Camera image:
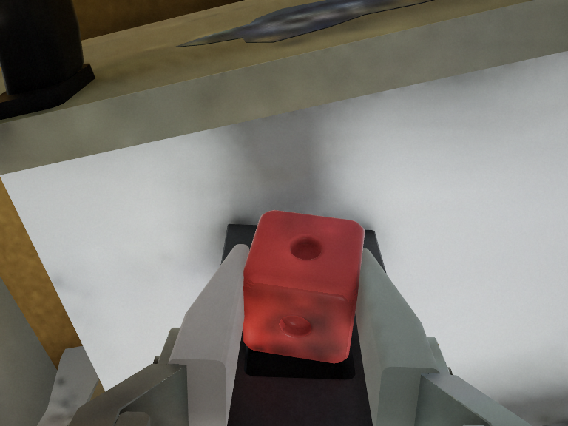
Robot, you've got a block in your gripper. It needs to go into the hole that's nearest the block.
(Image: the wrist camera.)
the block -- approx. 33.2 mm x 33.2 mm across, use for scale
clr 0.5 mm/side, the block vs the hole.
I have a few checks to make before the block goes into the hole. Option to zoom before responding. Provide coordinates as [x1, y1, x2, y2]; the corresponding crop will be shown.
[210, 160, 450, 400]
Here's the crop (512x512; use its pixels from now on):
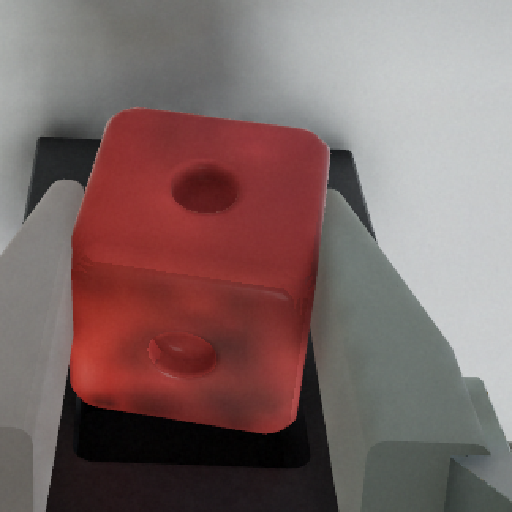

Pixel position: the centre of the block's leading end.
[195, 340]

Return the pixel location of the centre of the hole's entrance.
[189, 387]

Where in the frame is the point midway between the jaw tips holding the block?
[194, 231]

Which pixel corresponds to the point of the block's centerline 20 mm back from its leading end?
[201, 251]

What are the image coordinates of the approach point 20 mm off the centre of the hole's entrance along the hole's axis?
[197, 279]

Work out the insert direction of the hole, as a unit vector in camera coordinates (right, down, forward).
[-0.05, 0.89, 0.46]

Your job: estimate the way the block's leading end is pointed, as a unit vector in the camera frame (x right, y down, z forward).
[-0.02, 0.75, 0.66]

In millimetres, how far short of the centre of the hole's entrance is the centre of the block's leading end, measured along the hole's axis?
6 mm

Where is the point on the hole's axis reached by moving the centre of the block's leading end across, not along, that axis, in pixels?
[191, 358]

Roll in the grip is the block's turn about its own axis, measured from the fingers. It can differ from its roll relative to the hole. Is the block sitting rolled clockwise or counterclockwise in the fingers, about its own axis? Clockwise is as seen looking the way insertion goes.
clockwise

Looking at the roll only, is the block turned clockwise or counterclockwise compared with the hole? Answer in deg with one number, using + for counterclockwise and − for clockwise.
-10

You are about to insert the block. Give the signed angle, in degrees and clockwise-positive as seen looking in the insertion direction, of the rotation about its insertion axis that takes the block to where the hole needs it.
-10°

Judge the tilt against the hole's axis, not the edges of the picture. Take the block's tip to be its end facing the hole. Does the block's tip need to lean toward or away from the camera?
It needs to lean toward the camera.

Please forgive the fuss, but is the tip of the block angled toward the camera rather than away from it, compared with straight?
No

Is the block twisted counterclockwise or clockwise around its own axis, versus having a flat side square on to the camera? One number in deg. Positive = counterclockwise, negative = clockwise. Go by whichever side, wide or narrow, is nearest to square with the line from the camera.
-6

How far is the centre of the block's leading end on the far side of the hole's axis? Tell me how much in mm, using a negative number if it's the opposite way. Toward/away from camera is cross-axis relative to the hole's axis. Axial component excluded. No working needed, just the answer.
5

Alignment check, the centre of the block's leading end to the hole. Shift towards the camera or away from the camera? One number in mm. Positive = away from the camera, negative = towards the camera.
-5

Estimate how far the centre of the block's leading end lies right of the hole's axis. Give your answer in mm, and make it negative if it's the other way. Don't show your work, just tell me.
0

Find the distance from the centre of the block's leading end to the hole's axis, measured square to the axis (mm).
5
